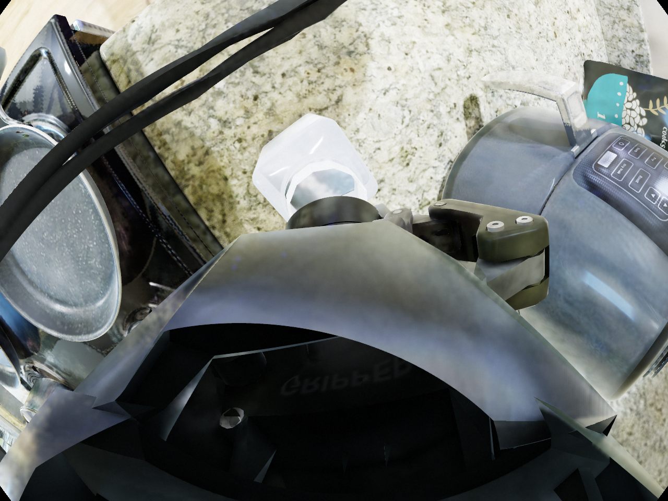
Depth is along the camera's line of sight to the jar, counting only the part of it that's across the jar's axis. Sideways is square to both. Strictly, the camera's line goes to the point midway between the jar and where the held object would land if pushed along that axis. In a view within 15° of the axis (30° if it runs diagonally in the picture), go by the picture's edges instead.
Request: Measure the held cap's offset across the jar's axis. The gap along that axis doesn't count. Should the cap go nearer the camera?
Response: Yes

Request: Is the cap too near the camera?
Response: No

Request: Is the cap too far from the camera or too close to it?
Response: Too far from the camera, by 9.1 mm.

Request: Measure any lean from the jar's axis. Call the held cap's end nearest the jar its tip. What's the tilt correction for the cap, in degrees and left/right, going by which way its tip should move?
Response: 10° left

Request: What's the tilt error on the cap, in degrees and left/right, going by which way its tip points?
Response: 10° right

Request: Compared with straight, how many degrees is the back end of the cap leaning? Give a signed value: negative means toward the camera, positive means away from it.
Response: +23°
